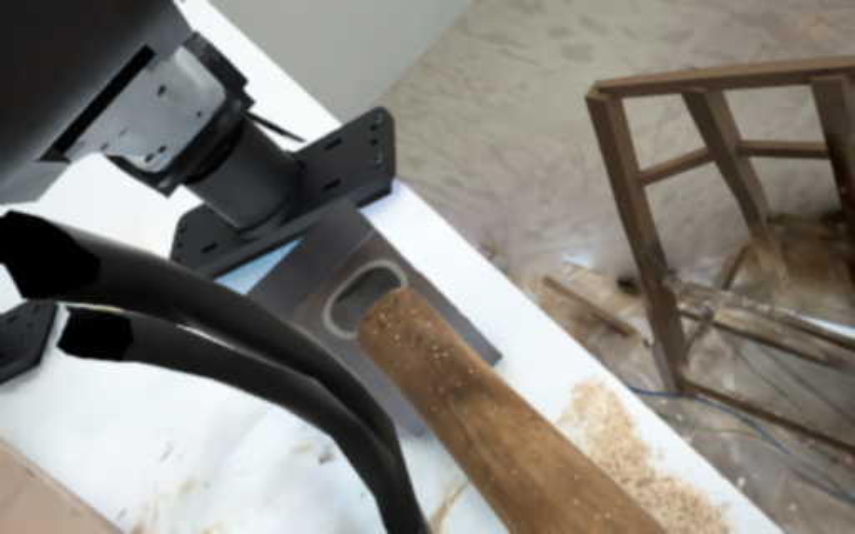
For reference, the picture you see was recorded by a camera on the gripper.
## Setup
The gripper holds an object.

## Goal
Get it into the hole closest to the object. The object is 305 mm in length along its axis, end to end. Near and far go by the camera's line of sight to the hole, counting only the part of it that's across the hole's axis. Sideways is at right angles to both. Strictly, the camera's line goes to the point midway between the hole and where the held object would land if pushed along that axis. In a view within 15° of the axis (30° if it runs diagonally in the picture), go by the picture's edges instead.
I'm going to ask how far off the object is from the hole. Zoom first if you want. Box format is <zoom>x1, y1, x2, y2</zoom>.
<zoom>270, 84, 720, 534</zoom>
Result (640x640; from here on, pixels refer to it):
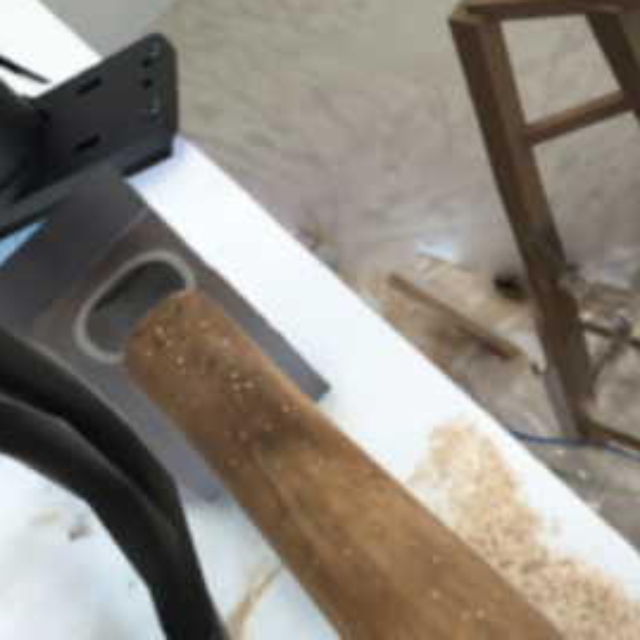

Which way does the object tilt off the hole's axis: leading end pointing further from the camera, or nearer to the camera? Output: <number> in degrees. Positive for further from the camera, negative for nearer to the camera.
8

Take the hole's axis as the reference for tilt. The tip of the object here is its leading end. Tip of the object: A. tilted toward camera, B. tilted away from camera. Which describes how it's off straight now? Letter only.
B

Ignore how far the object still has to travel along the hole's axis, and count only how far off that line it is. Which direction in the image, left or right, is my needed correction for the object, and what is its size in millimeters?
Left, 2 mm

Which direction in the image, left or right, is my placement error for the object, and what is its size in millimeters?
Right, 2 mm

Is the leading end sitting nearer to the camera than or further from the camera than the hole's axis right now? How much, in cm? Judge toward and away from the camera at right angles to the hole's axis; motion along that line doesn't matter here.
0.2 cm nearer

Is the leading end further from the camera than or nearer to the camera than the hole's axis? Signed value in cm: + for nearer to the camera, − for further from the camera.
0.2

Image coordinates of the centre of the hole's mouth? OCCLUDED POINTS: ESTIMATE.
[136, 307]

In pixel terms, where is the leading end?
[164, 333]

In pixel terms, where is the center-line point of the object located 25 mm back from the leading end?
[204, 377]

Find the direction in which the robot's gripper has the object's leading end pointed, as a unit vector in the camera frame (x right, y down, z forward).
[-0.45, -0.38, 0.81]

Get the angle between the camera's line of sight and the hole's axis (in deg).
42

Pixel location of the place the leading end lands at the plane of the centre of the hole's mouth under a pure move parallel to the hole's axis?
[137, 300]

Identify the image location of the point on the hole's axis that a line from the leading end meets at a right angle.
[162, 341]
